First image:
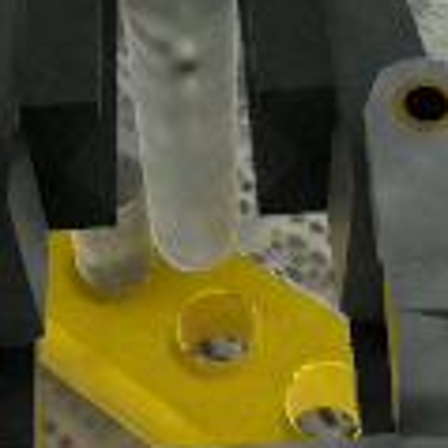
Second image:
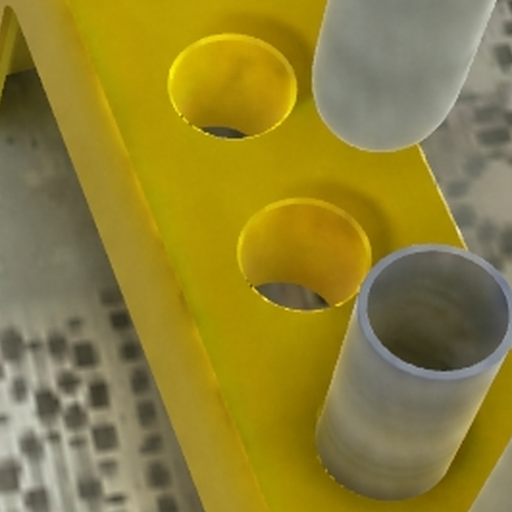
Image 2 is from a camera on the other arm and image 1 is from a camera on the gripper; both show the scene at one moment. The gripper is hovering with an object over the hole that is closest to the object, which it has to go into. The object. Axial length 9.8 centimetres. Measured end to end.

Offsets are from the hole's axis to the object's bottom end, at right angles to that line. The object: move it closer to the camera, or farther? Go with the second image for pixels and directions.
Farther
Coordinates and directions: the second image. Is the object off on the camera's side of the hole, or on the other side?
the camera's side
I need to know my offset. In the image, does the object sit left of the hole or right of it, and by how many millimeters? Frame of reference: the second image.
Right of it, 3.2 mm
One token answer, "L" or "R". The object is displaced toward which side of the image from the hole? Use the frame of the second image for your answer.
R
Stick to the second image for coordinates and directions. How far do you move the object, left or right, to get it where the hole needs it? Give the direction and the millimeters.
3.2 mm left
